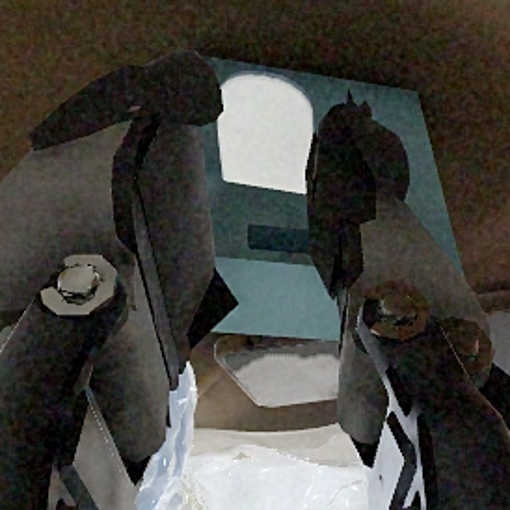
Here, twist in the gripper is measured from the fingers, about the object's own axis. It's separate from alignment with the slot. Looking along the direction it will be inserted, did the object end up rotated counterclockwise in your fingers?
No

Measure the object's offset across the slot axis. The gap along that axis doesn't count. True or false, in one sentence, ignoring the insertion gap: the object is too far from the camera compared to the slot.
False, it is not too far from the camera.

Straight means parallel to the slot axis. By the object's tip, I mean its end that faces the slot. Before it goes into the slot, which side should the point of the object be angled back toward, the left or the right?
It should be angled back toward the left.

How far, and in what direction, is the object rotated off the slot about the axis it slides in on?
12 degrees clockwise

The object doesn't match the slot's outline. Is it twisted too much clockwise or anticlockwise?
clockwise

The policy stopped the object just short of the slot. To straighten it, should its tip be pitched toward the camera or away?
Its tip should be pitched toward the camera.

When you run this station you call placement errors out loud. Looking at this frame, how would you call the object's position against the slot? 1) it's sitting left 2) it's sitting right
1
